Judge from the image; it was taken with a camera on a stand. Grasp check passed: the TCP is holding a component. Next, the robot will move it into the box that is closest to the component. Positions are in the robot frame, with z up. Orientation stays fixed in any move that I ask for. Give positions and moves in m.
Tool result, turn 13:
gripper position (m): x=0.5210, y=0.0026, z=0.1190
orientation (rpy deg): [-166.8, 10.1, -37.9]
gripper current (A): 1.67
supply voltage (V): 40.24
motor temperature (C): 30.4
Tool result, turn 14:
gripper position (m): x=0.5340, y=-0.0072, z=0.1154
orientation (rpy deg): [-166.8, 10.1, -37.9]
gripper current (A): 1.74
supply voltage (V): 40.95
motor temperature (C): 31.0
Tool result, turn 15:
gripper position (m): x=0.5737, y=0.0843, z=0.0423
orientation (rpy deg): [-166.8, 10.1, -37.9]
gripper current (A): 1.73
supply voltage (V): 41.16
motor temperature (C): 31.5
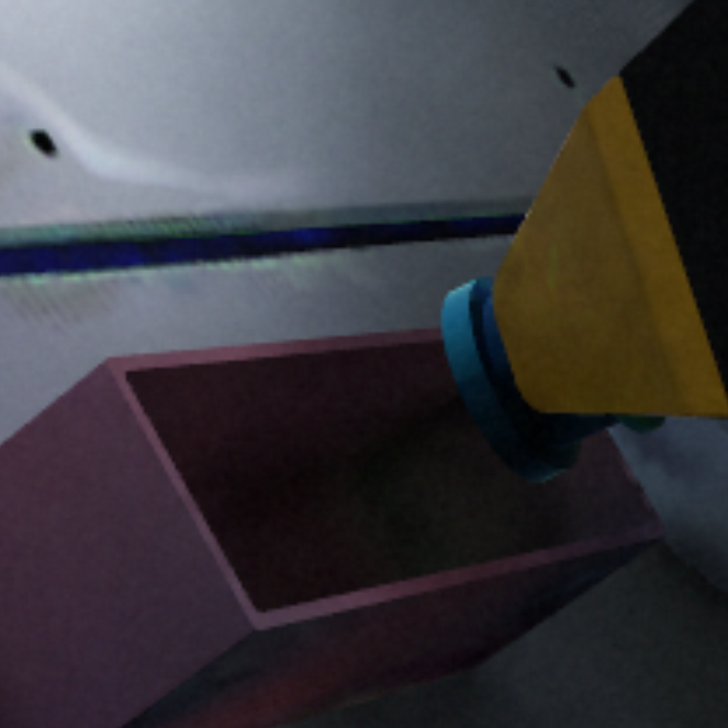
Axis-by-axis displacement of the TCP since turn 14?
x=0.0397, y=0.0915, z=-0.0731

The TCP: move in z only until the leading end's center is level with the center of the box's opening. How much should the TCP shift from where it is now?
x=0.0000, y=0.0000, z=-0.0149

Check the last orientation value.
[-166.8, 10.1, -37.9]
